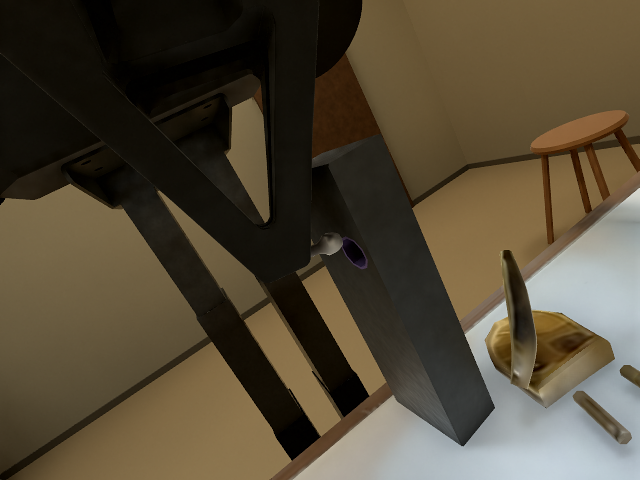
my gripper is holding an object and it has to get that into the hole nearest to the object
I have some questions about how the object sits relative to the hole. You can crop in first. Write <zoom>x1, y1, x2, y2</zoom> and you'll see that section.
<zoom>270, 180, 380, 290</zoom>
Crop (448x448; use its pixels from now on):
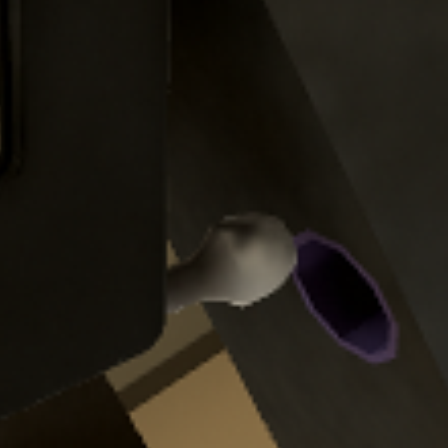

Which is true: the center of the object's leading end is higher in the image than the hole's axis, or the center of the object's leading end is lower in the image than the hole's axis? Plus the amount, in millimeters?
6.0 mm higher

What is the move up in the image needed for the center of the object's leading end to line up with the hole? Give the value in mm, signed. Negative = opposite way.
-6.0

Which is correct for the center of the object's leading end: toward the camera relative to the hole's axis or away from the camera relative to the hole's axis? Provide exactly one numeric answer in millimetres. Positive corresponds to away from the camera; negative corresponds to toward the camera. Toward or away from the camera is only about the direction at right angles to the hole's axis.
-3.5

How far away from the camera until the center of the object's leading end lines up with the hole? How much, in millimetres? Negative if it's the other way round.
3.5

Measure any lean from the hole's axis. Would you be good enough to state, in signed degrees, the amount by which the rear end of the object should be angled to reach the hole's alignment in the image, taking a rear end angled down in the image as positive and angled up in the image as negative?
+11°

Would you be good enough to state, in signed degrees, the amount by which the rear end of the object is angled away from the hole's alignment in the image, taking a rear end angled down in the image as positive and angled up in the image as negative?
-11°

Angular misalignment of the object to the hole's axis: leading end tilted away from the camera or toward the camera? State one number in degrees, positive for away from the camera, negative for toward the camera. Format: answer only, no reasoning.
-6

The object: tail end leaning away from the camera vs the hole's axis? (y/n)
Yes

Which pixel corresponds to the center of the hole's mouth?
(341, 297)

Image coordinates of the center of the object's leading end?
(284, 240)

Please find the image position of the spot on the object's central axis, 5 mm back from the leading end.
(225, 267)

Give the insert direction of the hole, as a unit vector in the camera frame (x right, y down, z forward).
[0.76, -0.52, 0.38]

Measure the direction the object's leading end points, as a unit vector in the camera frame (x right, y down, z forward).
[0.88, -0.38, 0.26]

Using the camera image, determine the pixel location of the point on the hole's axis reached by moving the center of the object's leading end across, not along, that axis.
(315, 316)

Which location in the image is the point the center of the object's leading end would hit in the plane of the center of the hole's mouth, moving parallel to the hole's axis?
(311, 222)
